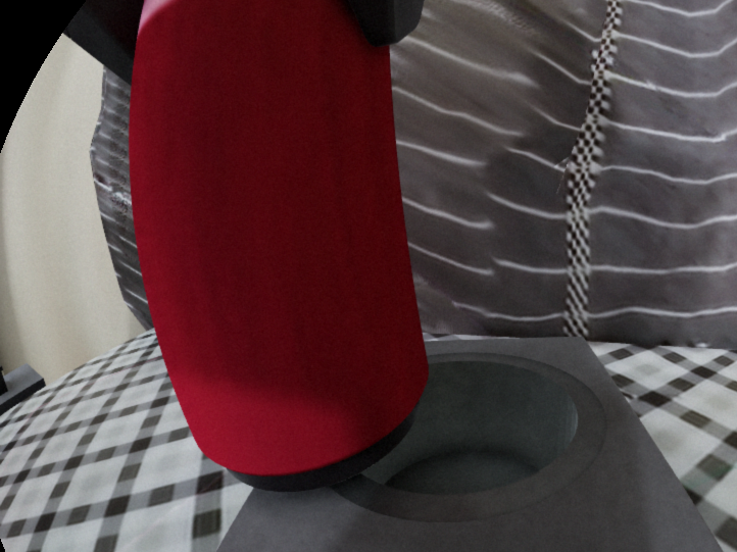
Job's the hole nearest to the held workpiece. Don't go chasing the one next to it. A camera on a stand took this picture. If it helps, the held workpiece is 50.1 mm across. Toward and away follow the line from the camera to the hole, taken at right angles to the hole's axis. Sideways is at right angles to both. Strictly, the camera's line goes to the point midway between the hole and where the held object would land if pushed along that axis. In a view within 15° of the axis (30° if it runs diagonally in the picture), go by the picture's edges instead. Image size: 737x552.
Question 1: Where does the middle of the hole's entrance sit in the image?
x=454, y=410

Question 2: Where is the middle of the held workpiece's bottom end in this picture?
x=315, y=414

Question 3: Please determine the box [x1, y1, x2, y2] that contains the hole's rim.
[335, 360, 577, 494]

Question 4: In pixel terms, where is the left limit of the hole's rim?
x=334, y=431

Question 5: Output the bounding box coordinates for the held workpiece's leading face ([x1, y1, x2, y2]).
[220, 361, 419, 495]

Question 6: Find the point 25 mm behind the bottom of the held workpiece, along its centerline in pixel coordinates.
x=283, y=300

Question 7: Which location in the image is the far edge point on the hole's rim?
x=431, y=363

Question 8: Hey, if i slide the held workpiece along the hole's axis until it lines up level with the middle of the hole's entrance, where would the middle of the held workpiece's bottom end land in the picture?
x=319, y=427

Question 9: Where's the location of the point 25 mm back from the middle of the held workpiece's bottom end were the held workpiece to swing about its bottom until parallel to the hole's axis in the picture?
x=290, y=296

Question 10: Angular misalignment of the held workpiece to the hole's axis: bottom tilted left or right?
right

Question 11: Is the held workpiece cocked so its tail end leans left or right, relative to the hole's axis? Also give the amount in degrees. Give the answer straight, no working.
2° left

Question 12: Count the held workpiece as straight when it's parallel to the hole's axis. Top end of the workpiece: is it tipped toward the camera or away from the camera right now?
toward

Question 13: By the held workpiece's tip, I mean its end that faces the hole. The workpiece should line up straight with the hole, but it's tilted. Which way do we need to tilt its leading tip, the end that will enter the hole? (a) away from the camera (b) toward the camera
b
